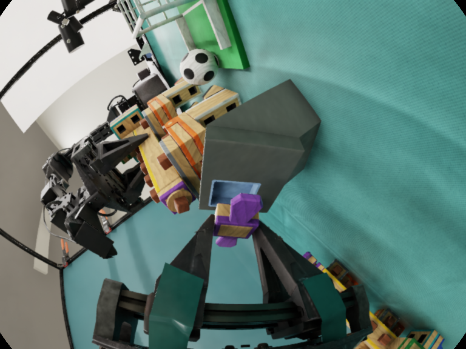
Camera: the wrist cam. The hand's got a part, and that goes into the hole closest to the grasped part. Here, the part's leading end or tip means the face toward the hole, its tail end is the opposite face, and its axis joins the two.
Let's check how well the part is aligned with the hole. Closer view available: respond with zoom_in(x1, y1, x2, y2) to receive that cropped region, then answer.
zoom_in(190, 140, 290, 240)
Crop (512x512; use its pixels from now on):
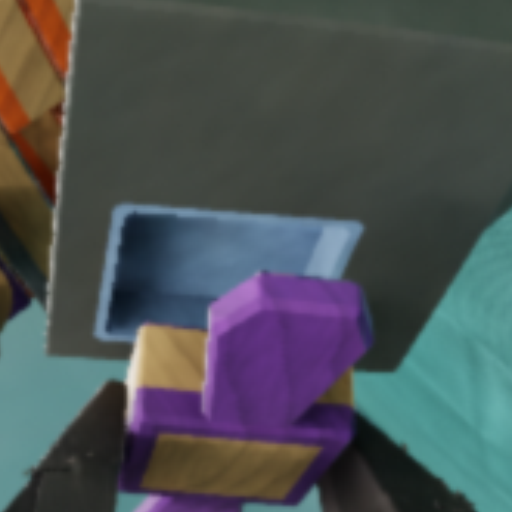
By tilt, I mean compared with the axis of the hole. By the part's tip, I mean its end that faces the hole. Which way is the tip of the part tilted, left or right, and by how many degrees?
Right, 3.7 degrees
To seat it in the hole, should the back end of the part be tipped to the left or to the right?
right
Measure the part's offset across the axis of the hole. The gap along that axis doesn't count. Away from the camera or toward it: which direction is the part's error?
Away from the camera.
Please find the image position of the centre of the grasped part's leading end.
[227, 376]
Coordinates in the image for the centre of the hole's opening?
[220, 285]
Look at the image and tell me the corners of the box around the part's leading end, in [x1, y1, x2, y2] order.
[118, 317, 353, 423]
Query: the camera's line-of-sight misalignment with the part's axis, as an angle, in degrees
63.7 deg
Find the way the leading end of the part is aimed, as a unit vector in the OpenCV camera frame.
[0.02, -0.79, 0.61]
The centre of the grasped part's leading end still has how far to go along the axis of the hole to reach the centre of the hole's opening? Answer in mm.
13 mm
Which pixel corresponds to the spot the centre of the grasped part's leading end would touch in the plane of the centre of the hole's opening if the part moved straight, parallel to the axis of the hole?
[223, 307]
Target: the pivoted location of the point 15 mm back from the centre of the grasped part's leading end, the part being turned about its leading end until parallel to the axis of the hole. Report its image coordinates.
[232, 462]
